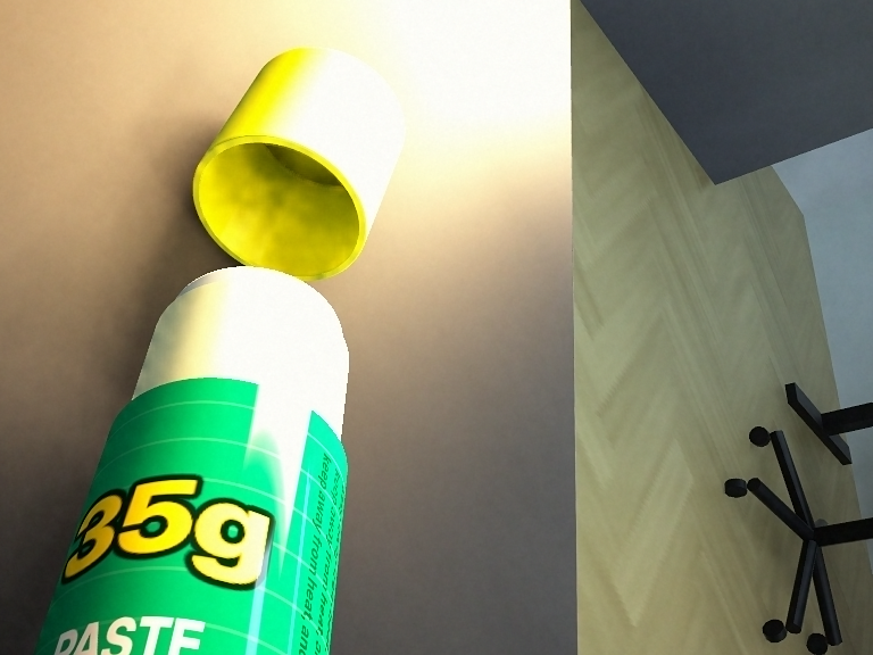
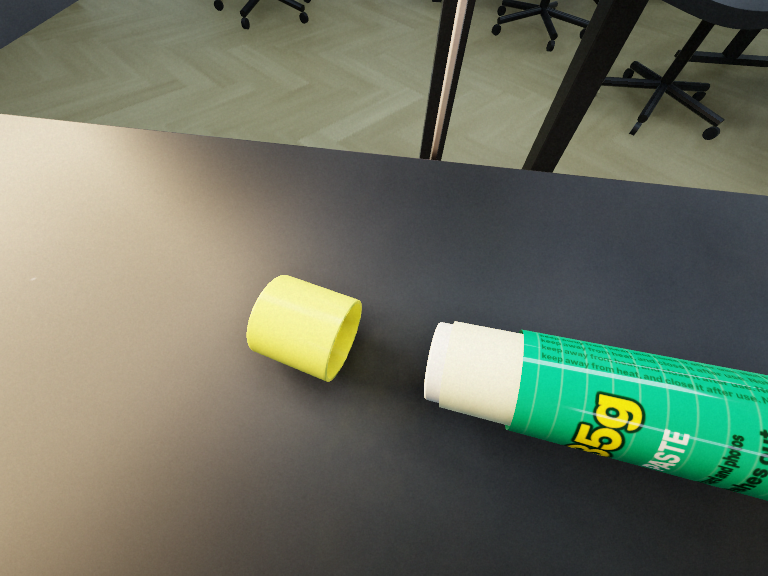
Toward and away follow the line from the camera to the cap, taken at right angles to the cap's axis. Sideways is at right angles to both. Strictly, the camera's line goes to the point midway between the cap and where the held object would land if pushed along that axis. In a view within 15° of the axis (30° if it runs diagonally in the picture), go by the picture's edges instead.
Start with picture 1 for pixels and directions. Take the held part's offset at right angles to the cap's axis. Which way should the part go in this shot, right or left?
It should go left.
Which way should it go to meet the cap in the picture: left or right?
Left
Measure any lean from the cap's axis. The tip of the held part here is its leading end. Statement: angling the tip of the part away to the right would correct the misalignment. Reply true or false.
true
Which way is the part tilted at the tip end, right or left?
Left
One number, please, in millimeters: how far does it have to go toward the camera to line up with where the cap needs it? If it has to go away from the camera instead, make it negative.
-5.6 mm
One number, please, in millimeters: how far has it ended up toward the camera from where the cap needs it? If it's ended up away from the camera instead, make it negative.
+5.6 mm
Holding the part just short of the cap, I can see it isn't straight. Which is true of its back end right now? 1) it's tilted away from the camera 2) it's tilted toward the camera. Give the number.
2
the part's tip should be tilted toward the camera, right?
yes
